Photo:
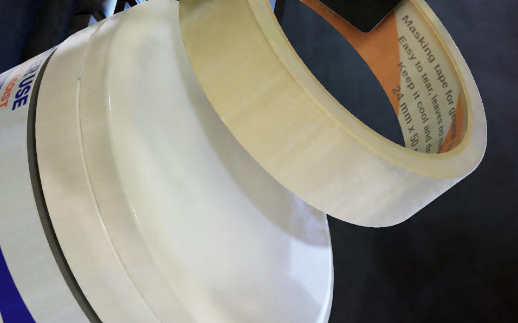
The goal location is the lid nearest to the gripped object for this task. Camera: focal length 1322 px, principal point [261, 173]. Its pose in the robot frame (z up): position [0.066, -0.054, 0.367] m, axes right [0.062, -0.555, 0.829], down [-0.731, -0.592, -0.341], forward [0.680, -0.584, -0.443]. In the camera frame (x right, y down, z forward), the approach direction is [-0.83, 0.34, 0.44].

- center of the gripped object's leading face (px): [307, 88]
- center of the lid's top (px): [245, 169]
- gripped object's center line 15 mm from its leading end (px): [343, 57]
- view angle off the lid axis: 63°
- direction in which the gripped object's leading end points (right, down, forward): [-0.64, 0.54, 0.55]
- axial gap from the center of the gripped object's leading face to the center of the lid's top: 14.9 mm
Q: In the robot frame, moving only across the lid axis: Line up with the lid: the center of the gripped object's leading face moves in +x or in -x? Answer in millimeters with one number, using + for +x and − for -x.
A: -29.6
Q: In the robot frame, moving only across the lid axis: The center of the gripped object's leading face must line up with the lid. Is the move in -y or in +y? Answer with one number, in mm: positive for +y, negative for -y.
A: +5.9
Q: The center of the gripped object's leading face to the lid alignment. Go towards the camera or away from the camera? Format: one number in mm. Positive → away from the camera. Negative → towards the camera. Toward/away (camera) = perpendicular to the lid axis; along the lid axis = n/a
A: -26.8
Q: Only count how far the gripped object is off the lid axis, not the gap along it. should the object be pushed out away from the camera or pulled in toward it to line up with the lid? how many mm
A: pulled in toward the camera, 26.8 mm
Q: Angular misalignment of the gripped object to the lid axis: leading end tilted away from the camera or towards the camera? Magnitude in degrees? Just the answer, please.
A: 8° away
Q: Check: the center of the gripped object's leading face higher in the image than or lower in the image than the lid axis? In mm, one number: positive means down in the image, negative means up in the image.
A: -14.0
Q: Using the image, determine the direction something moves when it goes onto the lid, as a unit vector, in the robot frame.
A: [0.00, 0.00, -1.00]
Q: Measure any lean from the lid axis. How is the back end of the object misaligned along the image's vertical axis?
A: Tilted up
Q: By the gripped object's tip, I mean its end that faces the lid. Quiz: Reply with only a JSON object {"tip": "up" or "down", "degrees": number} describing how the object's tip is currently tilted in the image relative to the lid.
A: {"tip": "down", "degrees": 15}
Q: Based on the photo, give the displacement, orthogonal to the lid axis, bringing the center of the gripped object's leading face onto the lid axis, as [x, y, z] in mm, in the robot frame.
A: [-29.6, 5.9, 0.0]
